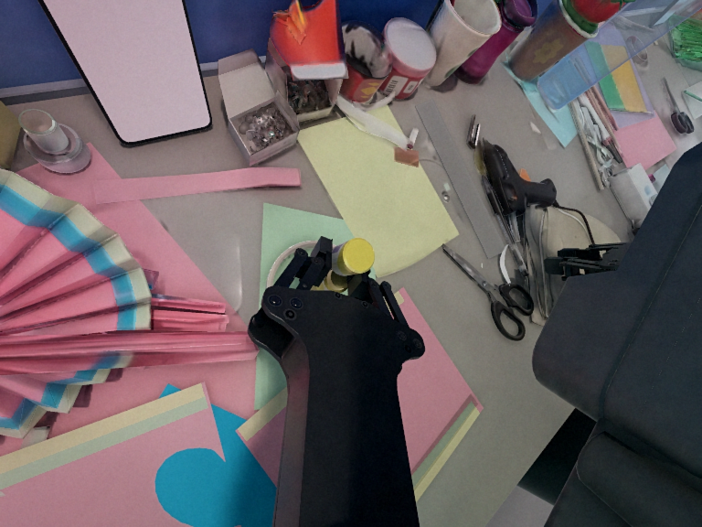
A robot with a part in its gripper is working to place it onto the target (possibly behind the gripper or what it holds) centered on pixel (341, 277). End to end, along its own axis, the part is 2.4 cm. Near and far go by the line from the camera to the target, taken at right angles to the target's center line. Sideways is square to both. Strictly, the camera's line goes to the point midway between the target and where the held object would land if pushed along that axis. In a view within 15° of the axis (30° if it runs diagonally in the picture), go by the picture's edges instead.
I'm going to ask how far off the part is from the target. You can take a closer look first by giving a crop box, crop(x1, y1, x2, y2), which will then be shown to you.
crop(290, 220, 390, 320)
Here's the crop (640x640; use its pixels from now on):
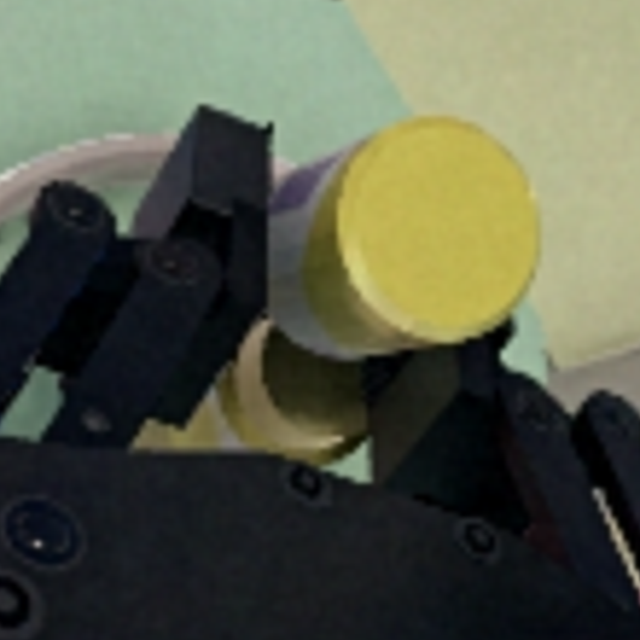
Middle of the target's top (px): [330, 366]
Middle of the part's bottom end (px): [343, 257]
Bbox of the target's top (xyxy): [260, 293, 399, 439]
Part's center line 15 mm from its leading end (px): [406, 238]
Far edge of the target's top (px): [390, 333]
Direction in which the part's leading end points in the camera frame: [-0.42, 0.11, 0.90]
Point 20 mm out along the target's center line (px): [398, 334]
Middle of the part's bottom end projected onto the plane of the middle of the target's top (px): [291, 289]
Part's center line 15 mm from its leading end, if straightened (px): [398, 223]
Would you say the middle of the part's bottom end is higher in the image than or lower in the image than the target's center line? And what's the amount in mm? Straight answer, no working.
9.5 mm higher
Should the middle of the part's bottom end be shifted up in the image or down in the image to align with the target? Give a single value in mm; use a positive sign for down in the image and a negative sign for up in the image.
+9.5
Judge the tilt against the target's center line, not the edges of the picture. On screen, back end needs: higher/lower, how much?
Higher, 6°
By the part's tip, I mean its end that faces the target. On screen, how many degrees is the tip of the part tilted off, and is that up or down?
6°, up
